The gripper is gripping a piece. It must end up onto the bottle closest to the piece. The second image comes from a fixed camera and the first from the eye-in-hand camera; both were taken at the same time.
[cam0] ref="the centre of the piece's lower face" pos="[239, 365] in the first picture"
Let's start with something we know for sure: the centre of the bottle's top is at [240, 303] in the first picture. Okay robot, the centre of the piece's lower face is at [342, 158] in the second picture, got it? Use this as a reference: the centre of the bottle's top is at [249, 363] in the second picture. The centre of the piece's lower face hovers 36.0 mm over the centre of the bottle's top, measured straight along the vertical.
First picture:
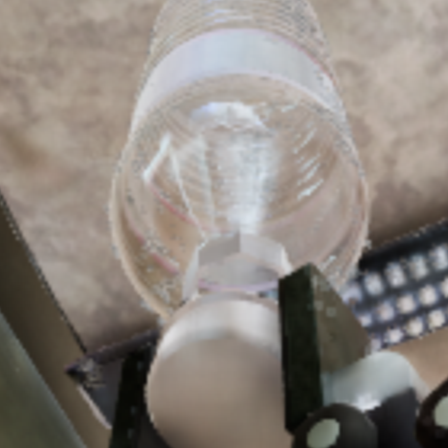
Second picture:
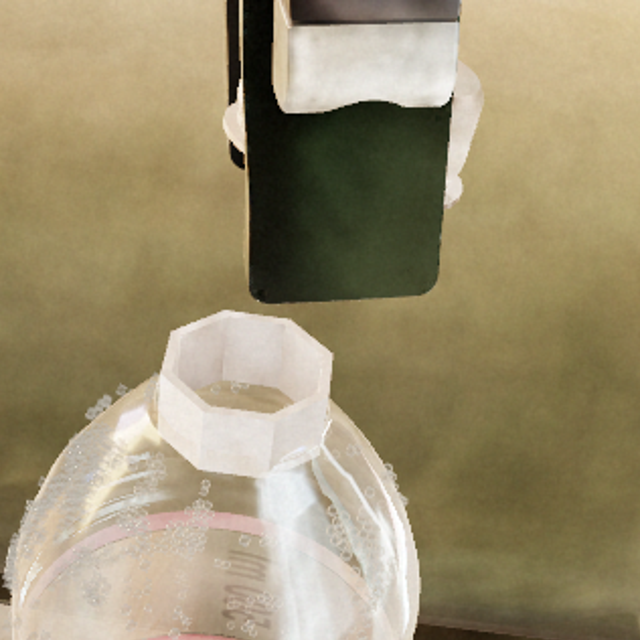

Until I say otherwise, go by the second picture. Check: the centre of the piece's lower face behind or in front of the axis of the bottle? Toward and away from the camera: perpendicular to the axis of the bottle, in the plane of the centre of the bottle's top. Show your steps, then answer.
The second picture: leading end at [342, 158], bottle at [249, 363]
The first picture: leading end at [239, 365], bottle at [240, 303]
Let g be the gap along the axis, d the offset away from the second picture's camera, and s the offset to the right in the second picture
s ≈ 8.6 mm
In the second picture it looks 26.2 mm out along the axis: 0.78 g + 0.62 d - 0.02 s = 26.2
In the first picture it looks -0.6 mm across the axis (right is positive): -0.93 d - 0.37 s = -0.6
Solving: g = 36.0 mm, d = -2.8 mm
Final answer: In front

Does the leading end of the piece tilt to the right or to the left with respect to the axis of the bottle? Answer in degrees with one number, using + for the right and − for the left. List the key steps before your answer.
Leading end at [342, 158]
10 mm back along its center line: [366, 80]
If it were straight, that would be at [353, 83]
The difference has a component of 13.0 px to the right
At about 8.5 px/mm, that's 13.0 / 8.5 = 1.5 mm
Its rear end leans asin(1.5 / 10) = 9° that way, so its leading end points to the left
Final answer: -9

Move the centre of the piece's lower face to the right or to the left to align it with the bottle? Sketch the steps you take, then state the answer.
Leading end at [342, 158], bottle at [249, 363]
Gap along the axis ≈ 36.0 mm
Pushed straight on, it lands at [309, 384]
Its miss has a component of 62.2 px to the right
Scale that way ≈ 7.21 px/mm
Offset = 62.2 / 7.21 = 8.6 mm
Final answer: Left

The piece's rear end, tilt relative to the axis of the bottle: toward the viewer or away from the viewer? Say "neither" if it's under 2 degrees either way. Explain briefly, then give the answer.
If it were straight, the piece would be seen about 60° from end-on
It's seen about 71° from end-on
Its rear end leans 71 - 60 = 11° away from the viewer, so its leading end points toward the viewer
Final answer: Away
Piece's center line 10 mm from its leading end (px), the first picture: [227, 395]
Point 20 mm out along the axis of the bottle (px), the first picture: [242, 356]
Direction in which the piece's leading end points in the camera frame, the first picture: [0.19, -0.43, 0.88]
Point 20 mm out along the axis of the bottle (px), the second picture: [262, 244]
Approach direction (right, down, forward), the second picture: [-0.16, 0.76, 0.63]
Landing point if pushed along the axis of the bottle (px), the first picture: [237, 266]
